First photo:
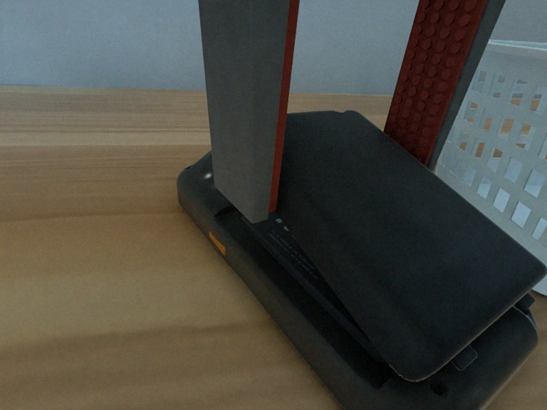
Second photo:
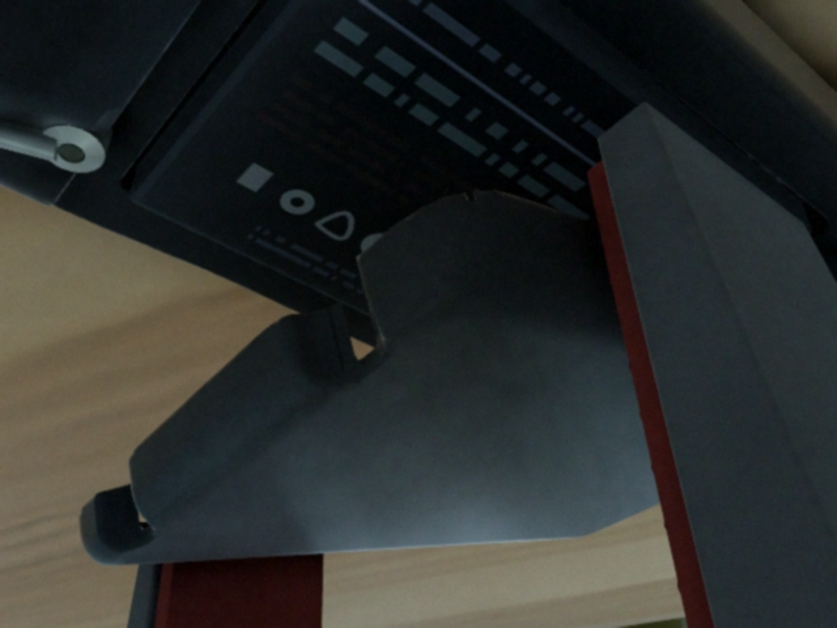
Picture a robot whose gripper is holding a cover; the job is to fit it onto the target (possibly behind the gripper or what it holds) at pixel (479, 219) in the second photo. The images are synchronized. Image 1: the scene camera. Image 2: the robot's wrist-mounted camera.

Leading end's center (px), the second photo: [526, 419]
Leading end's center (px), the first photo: [373, 204]
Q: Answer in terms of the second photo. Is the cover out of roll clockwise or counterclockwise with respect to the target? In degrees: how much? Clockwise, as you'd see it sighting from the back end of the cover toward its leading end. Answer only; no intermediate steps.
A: 0°
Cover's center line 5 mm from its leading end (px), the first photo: [381, 193]
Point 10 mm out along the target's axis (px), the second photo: [483, 279]
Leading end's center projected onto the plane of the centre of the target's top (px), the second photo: [512, 267]
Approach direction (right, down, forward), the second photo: [-0.01, -0.80, 0.60]
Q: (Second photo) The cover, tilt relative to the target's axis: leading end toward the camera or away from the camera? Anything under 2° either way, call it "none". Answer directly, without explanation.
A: Toward
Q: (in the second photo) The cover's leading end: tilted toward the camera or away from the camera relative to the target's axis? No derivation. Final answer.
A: Toward
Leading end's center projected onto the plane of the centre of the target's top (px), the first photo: [358, 264]
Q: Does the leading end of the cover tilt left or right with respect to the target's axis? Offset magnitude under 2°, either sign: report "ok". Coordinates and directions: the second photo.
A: Left
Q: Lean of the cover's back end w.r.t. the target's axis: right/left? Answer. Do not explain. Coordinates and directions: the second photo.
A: Right
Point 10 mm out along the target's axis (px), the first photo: [351, 223]
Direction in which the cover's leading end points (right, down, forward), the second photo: [-0.26, -0.86, 0.45]
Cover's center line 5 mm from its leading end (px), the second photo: [539, 458]
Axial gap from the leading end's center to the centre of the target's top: 24.2 mm
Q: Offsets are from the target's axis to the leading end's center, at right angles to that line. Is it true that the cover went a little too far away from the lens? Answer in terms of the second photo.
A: Yes
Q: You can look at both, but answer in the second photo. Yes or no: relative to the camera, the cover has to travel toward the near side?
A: Yes
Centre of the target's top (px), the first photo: [346, 245]
